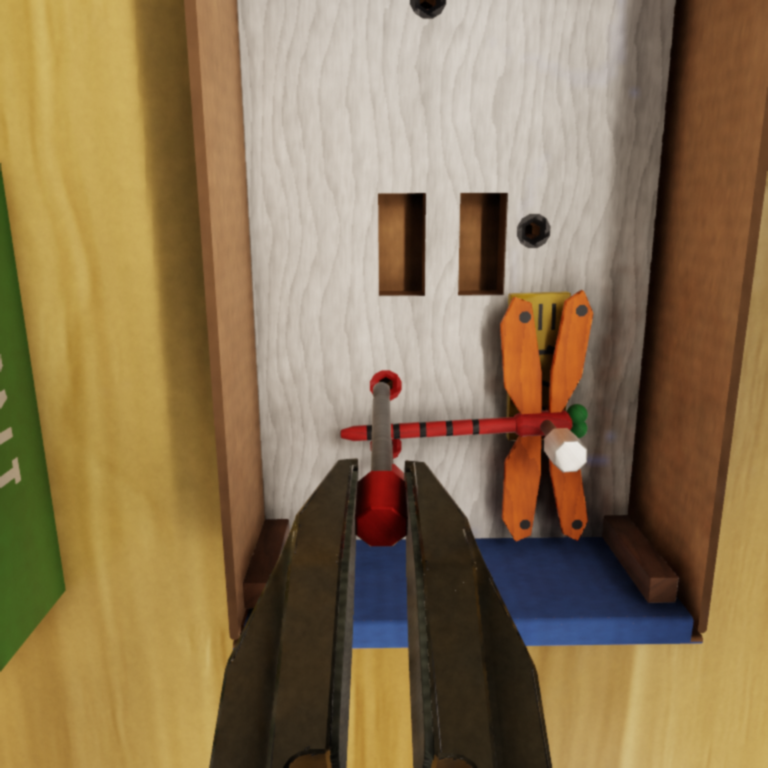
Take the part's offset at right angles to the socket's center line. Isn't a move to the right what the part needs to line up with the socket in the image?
Yes
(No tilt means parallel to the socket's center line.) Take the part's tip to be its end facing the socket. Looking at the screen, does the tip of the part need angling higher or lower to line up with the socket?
Lower
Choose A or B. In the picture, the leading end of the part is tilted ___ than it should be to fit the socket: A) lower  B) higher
B
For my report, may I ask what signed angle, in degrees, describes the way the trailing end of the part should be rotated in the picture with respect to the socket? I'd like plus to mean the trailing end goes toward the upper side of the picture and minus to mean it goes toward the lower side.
+14°
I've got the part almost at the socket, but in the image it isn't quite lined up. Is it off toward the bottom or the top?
top
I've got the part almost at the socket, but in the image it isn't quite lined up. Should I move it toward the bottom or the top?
bottom
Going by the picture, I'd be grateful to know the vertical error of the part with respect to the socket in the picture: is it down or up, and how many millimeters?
Up, 14 mm
